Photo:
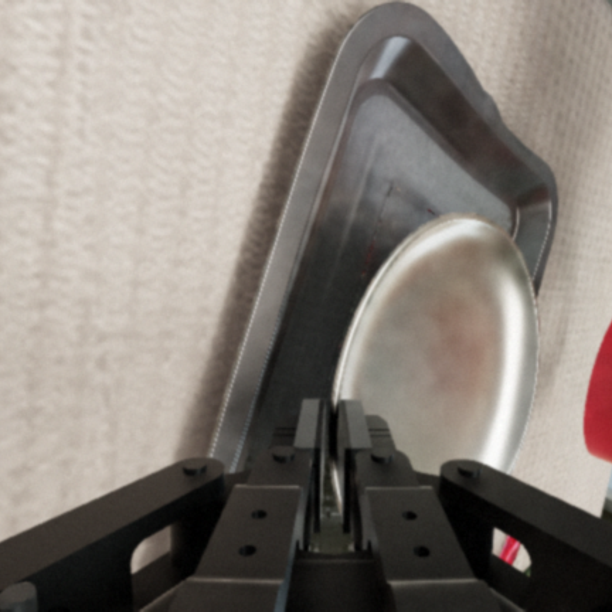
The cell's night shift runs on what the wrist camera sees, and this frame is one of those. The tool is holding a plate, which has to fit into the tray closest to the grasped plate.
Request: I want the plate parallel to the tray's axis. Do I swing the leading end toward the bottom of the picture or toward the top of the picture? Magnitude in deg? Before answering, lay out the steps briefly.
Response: Leading end at (433, 383)
10 mm back along its center line: (454, 389)
If it were straight, that would be at (454, 391)
The difference has a component of 2.1 px toward the top of the picture
At about 2.51 px/mm, that's 2.1 / 2.51 = 0.8 mm
Its tail end leans asin(0.8 / 10) = 5° that way, so its leading end points toward the bottom of the picture
Answer: 5° up
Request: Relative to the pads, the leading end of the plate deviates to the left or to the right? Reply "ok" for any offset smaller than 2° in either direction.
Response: left
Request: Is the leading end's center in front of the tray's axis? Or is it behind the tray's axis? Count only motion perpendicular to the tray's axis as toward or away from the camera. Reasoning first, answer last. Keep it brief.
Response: Leading end at (433, 383), tray at (412, 374)
Gap along the axis ≈ 16.6 mm
Pushed straight in, it lands at (403, 371)
Its miss has a component of 10.0 px toward the viewer
Scale that way ≈ 1.32 px/mm
Offset = 10.0 / 1.32 = 7.6 mm
Answer: in front
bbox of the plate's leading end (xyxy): [340, 254, 499, 512]
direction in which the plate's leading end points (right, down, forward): [-0.69, -0.11, 0.72]
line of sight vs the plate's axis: 56°
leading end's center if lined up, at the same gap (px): (443, 386)
